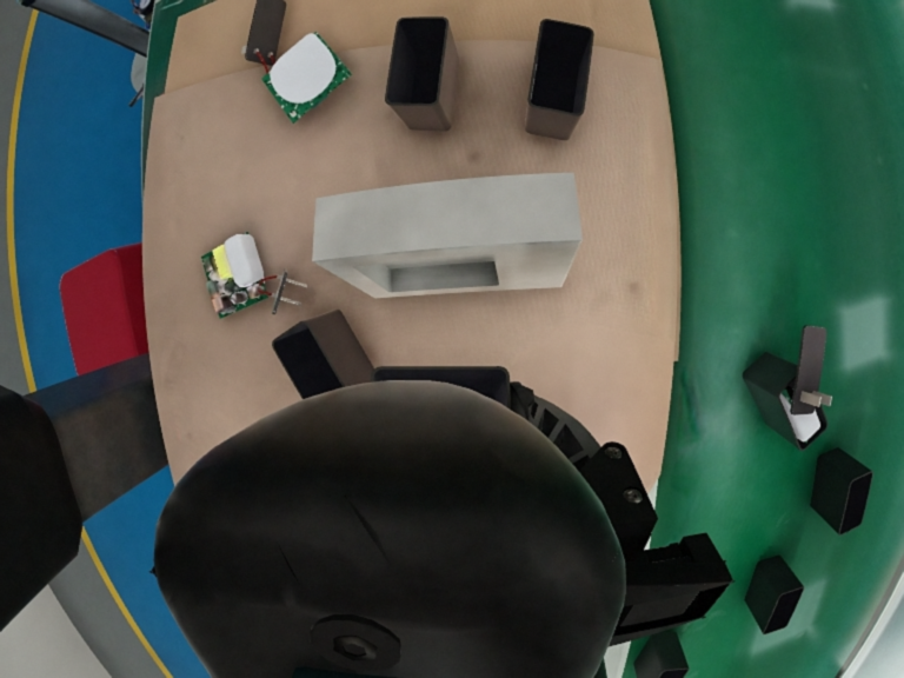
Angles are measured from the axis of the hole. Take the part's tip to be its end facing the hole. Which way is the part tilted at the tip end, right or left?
Right

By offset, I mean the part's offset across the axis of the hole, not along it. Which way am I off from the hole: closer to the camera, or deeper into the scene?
Closer to the camera.

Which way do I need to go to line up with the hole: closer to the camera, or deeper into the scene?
Deeper into the scene.

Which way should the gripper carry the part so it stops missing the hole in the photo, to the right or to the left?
It should carry it to the left.

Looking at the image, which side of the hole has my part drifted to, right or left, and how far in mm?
Right, 2.7 mm

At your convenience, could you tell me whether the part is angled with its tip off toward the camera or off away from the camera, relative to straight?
Away

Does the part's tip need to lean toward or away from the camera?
It needs to lean toward the camera.

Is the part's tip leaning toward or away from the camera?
It's leaning away from the camera.
